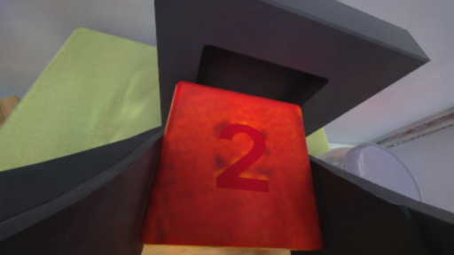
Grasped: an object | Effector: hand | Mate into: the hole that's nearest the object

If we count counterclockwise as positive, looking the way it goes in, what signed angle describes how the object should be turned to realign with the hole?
-2°
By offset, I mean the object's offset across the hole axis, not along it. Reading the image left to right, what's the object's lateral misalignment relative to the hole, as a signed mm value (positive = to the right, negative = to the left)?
-11.4 mm
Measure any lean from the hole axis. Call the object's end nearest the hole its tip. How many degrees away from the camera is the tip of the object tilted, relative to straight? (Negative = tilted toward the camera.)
-2°
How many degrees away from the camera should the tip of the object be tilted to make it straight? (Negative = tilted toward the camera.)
2°
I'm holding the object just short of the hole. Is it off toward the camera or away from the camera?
It's off away from the camera.
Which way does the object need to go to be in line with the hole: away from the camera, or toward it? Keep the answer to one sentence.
It needs to go toward the camera.
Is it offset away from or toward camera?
Away
